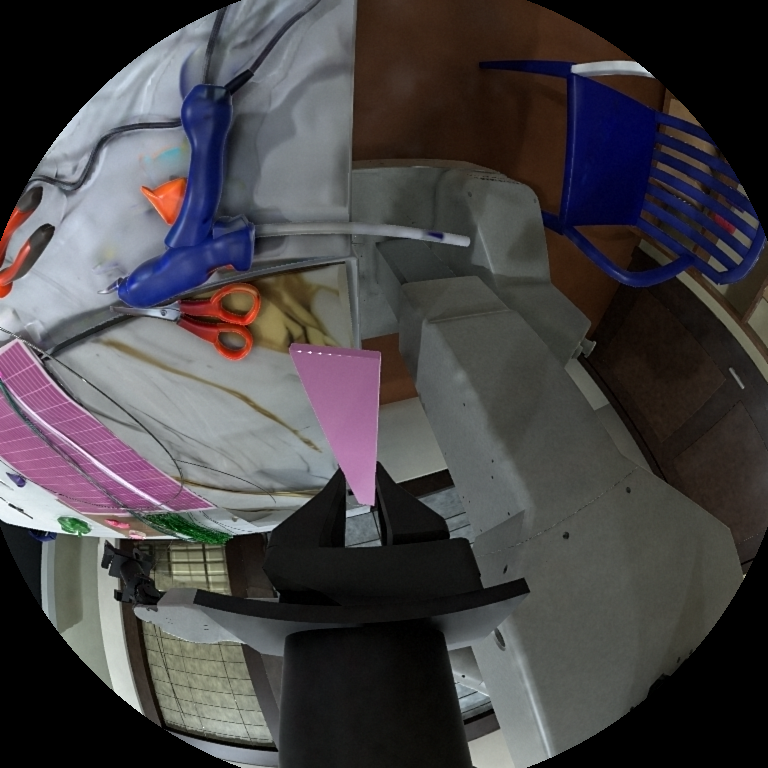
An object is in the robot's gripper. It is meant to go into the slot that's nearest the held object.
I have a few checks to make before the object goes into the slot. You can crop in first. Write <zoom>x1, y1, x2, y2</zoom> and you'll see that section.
<zoom>310, 460, 410, 560</zoom>
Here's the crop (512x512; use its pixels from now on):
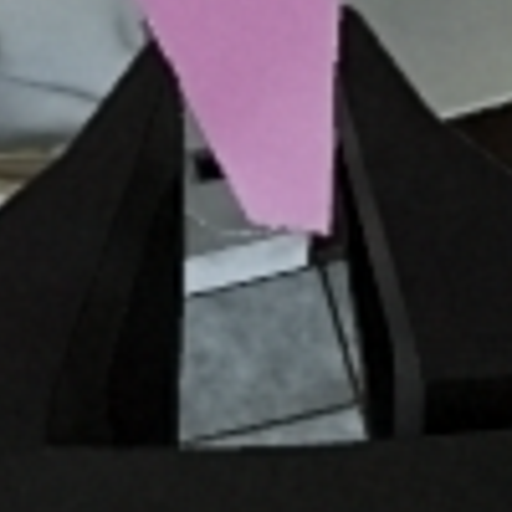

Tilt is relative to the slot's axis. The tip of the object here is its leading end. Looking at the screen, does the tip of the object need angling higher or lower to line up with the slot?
Higher

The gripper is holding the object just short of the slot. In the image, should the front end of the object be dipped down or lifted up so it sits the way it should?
up

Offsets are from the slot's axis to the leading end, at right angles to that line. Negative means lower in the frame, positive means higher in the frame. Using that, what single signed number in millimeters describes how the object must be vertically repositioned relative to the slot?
+17.7 mm

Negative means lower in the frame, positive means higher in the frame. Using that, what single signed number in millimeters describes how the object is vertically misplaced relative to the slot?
-17.7 mm

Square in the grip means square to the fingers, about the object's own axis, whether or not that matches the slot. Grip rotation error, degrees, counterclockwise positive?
-11.7°

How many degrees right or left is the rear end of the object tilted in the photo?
1.7° left.

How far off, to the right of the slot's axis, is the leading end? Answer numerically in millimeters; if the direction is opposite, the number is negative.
12.5

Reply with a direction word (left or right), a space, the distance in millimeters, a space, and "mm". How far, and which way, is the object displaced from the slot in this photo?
right 12.5 mm

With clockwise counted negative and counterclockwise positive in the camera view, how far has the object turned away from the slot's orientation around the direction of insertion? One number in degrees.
-21.4°

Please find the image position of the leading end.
[289, 224]

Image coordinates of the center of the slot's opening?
[241, 158]

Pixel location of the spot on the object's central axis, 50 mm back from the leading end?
[284, 202]

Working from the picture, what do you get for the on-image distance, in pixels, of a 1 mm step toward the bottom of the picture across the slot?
3.7

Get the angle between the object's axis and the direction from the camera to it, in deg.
5.4°

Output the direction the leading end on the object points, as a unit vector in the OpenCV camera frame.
[-0.04, 0.49, 0.87]

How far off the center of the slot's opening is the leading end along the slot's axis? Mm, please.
Hard to tell when looking along the axis: roughly 4 to 44 mm. A look from the side would help.

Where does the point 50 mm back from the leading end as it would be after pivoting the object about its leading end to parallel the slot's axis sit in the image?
[291, 221]

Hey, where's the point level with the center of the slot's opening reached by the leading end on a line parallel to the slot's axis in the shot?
[288, 225]

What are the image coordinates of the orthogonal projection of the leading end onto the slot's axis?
[238, 150]
